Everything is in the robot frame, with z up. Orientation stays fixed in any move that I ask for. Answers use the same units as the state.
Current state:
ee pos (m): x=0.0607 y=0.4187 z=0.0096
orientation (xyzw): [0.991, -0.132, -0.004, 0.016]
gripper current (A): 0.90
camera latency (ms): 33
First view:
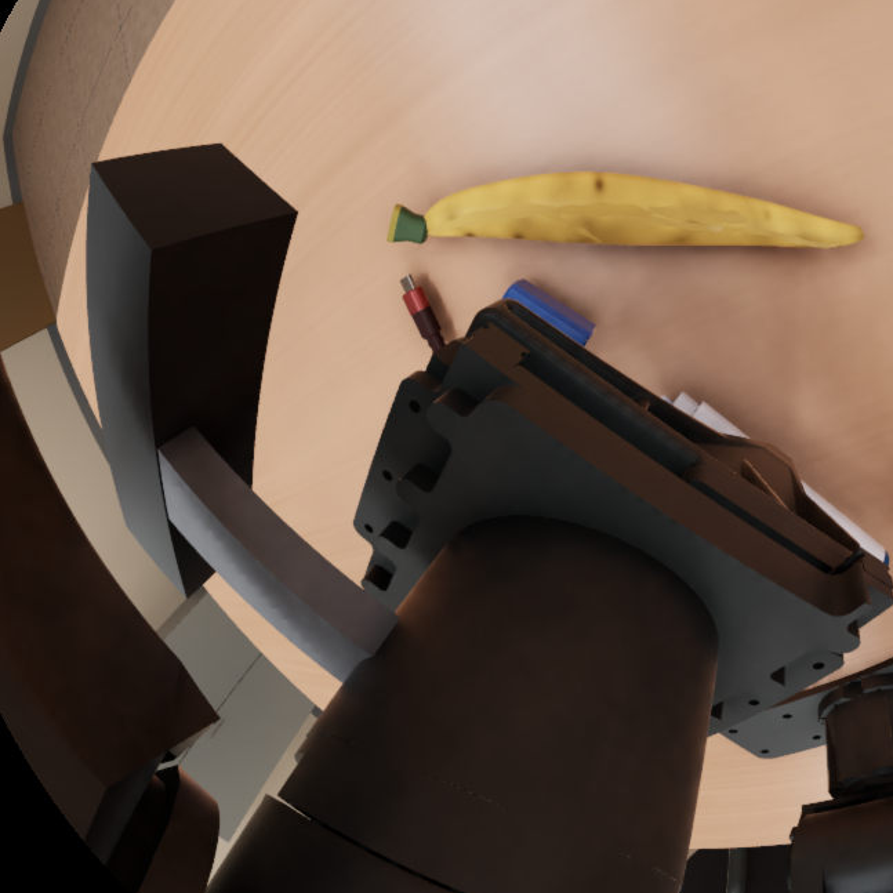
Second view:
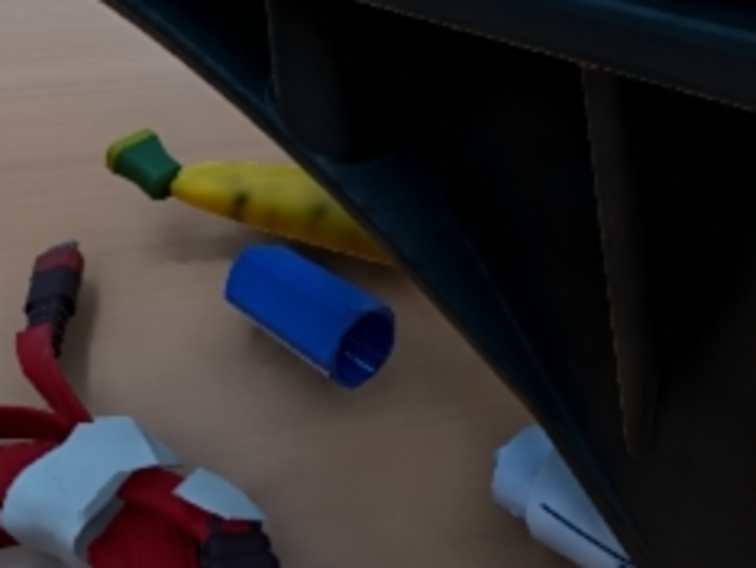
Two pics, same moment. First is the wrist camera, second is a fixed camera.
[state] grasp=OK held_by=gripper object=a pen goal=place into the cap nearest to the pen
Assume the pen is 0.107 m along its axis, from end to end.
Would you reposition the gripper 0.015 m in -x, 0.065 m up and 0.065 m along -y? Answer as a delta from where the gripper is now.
x=-0.0150 y=-0.0650 z=0.0650
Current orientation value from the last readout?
[0.991, -0.132, -0.004, 0.016]
